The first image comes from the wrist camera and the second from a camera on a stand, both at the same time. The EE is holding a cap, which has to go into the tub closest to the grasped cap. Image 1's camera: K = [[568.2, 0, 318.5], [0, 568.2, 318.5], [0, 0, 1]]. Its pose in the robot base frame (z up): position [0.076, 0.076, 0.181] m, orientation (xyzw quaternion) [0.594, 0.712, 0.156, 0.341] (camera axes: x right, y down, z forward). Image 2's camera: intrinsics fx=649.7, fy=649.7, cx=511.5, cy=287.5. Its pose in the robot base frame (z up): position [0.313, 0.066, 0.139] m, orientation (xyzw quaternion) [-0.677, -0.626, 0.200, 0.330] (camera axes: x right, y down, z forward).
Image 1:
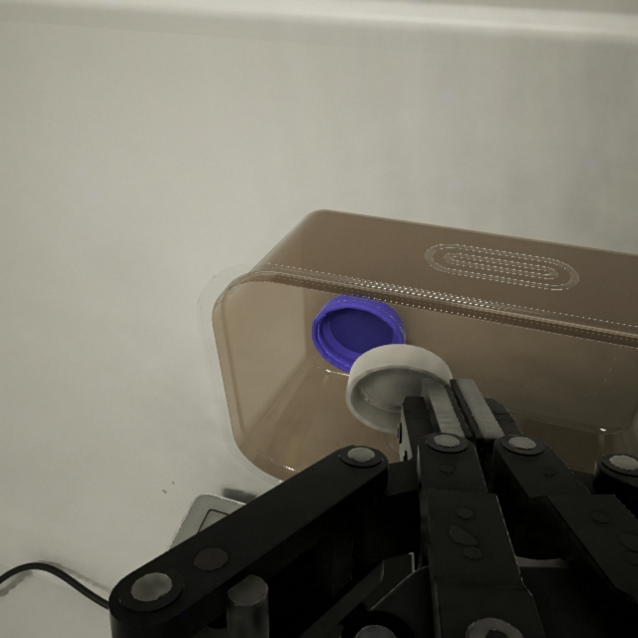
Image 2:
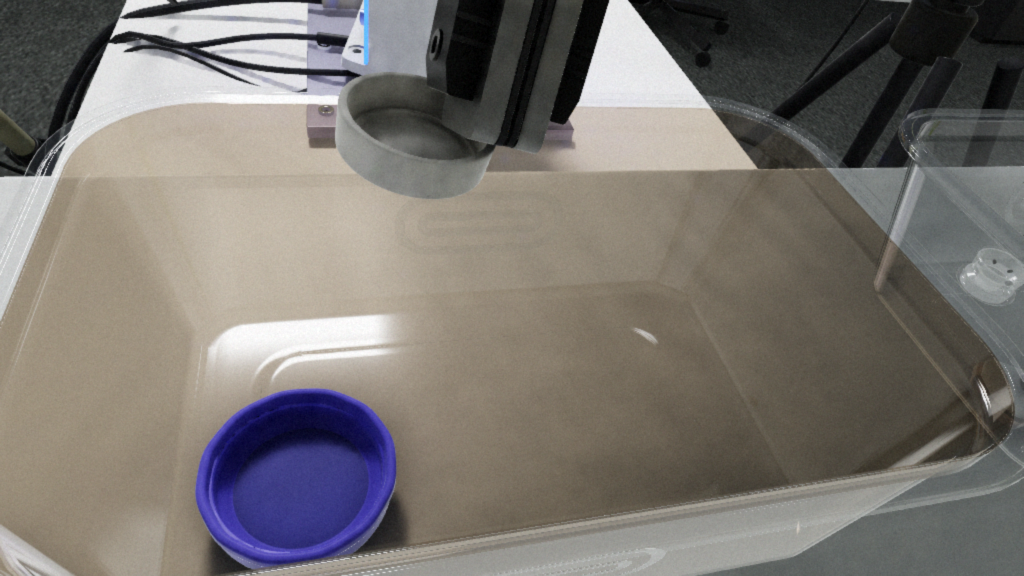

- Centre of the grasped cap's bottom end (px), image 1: (400, 379)
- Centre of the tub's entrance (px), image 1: (451, 440)
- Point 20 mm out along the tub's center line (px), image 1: (442, 492)
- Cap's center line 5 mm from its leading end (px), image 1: (399, 392)
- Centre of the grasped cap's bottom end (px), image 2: (411, 151)
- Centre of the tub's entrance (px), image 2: (526, 248)
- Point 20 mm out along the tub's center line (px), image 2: (545, 158)
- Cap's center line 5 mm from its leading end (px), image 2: (417, 130)
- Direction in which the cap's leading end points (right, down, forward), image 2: [-0.31, 0.68, 0.67]
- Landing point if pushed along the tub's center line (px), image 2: (411, 165)
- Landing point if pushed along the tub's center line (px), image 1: (402, 371)

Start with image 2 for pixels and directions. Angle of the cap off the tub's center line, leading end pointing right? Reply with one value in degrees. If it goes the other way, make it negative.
-9.5

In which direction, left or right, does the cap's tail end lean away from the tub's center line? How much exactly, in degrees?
Right, 9.5°

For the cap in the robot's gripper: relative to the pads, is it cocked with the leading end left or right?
Right

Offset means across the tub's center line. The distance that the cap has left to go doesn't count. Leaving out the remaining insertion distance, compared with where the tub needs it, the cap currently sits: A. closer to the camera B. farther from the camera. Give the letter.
B

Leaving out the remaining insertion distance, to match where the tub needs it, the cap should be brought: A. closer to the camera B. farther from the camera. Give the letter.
A

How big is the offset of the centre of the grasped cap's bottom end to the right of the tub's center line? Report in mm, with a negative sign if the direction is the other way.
-24.0

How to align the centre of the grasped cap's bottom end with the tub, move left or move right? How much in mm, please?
Right, 24.0 mm
